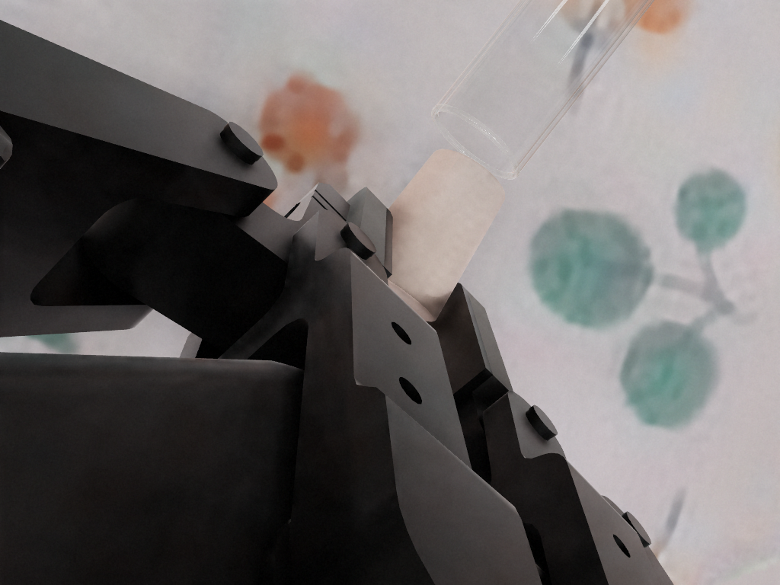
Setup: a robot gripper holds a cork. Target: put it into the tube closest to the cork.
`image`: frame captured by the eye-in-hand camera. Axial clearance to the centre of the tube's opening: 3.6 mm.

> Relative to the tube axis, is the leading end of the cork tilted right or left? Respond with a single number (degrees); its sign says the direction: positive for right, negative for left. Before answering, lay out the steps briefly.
Leading end at [470, 175]
20 mm back along its center line: [410, 261]
If it were straight, that would be at [404, 259]
The difference has a component of 6.9 px right
At about 5.45 px/mm, that's 6.9 / 5.45 = 1.3 mm
Its tail end leans asin(1.3 / 20) = 4° that way, so its leading end points left
Answer: -4
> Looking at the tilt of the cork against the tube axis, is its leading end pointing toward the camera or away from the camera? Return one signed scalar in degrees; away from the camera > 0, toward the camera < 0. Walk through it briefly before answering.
If it were straight, the cork would be seen about 76° from end-on
It's seen about 70° from end-on
Its tail end leans 76 - 70 = 6° toward the camera, so its leading end points away from the camera
Answer: 6
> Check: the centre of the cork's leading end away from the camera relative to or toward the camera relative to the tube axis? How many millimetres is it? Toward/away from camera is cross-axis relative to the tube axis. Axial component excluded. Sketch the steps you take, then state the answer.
Leading end at [470, 175], tube at [473, 145]
Gap along the axis ≈ 3.6 mm
Pushed straight in, it lands at [481, 160]
Its miss has a component of 6.5 px away from the camera
Scale that way ≈ 1.54 px/mm
Offset = 6.5 / 1.54 = 4.2 mm
Answer: away, 4.2 mm
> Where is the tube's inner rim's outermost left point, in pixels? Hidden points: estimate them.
[435, 115]
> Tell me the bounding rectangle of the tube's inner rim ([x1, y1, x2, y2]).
[435, 113, 511, 175]
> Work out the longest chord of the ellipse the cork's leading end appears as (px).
86 px
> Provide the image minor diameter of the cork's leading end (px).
31 px
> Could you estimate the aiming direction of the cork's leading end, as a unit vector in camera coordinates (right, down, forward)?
[0.56, -0.81, 0.16]
